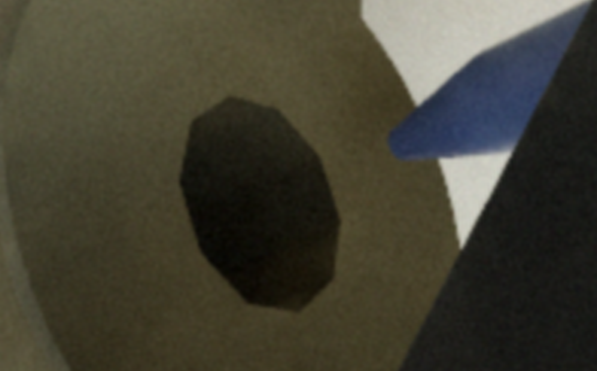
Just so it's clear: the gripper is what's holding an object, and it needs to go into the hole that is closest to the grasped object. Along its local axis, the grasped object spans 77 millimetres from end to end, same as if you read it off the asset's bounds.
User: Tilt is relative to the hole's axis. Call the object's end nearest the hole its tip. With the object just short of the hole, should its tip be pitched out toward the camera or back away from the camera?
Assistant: Out toward the camera
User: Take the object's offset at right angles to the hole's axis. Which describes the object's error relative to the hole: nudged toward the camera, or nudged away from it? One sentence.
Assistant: It's nudged away from the camera.
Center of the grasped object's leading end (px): x=399, y=144
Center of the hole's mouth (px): x=263, y=202
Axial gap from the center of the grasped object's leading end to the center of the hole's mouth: 5 mm
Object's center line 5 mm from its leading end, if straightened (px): x=469, y=114
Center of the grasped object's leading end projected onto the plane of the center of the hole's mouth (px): x=326, y=176
